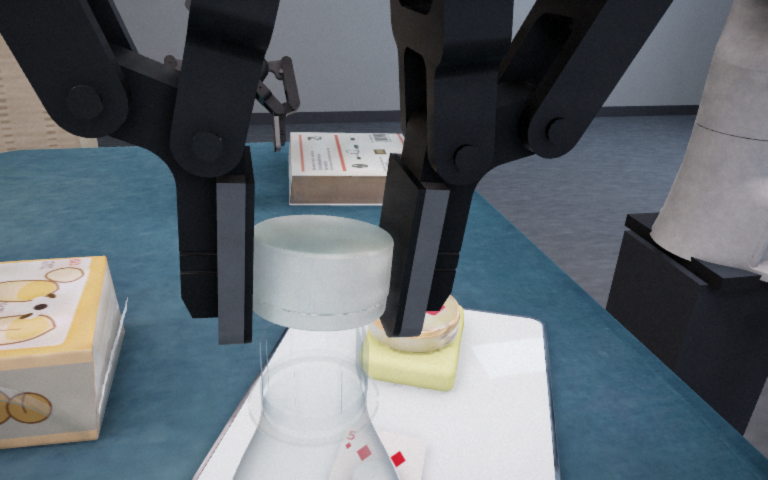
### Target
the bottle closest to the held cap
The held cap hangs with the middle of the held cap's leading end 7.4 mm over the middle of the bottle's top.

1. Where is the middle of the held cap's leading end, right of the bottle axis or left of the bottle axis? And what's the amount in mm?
Right, 1.2 mm
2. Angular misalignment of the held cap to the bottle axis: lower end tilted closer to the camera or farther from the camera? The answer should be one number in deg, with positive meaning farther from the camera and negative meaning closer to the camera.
-8.8
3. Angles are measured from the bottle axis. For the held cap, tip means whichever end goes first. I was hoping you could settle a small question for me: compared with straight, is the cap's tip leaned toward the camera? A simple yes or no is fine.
Yes
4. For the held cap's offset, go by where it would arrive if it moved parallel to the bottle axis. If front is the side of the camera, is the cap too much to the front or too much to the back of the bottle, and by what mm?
Too much to the back, 2.5 mm.
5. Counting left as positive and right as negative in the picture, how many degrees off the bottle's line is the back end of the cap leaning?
-4.1°
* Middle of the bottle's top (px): (313, 335)
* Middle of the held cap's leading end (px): (318, 302)
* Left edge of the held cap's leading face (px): (249, 299)
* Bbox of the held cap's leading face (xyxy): [248, 278, 385, 332]
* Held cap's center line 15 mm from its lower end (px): (322, 238)
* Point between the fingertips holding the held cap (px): (318, 294)
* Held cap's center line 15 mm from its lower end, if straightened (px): (317, 242)
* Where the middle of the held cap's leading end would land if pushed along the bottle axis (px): (318, 329)
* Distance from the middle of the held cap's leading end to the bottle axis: 2.7 mm
